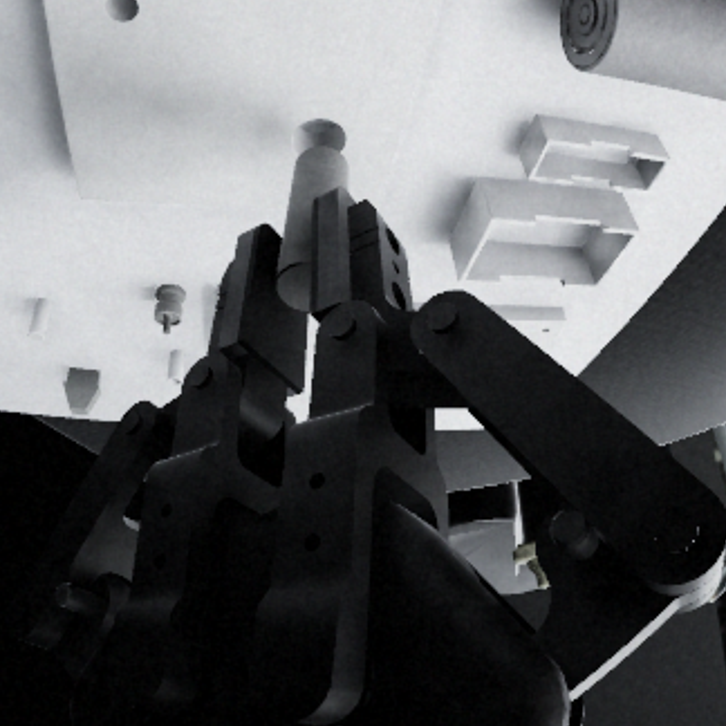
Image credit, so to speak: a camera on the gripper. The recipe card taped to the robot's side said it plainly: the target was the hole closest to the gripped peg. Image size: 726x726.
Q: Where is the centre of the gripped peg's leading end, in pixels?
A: (321, 168)
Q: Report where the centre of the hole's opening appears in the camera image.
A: (318, 140)
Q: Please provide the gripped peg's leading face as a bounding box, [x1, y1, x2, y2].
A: [294, 145, 349, 191]
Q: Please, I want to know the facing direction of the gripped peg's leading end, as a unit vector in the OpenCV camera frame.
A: [0.10, -0.66, 0.75]
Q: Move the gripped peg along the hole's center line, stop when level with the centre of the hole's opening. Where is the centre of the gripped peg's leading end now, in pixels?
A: (319, 131)
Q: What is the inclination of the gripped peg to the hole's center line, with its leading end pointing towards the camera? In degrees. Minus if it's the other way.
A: -11
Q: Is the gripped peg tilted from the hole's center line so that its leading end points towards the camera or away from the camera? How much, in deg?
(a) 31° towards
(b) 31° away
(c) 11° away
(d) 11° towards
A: c
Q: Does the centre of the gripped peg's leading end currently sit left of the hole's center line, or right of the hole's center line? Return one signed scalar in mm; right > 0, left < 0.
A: 0
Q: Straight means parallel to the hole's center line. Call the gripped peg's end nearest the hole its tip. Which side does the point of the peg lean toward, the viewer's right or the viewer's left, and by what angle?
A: The viewer's right, 5°
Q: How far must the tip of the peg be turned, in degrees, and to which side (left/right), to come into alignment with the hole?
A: 5 degrees, left
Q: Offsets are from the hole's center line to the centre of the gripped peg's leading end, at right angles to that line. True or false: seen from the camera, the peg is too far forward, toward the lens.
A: True
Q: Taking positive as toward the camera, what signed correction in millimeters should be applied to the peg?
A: -4 mm
